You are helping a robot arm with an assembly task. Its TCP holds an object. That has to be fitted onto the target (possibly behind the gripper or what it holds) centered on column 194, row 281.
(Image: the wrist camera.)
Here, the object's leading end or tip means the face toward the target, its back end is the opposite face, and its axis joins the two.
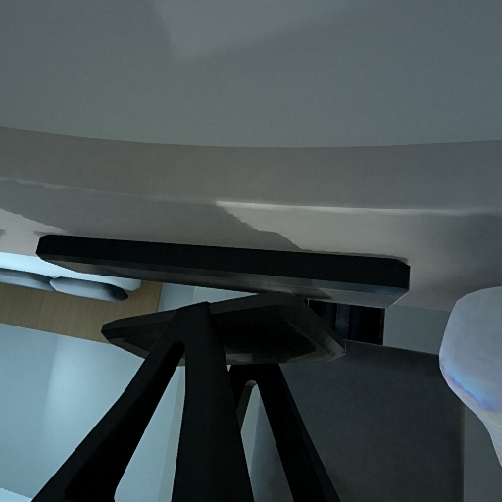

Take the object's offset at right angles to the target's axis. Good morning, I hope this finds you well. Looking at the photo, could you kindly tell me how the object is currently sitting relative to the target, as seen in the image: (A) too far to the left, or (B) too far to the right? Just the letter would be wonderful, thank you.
B
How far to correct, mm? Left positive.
9 mm
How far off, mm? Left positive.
-9 mm
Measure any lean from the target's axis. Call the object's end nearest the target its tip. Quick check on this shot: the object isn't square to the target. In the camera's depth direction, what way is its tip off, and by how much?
Away from the camera, 19°
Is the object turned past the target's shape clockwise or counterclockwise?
counterclockwise
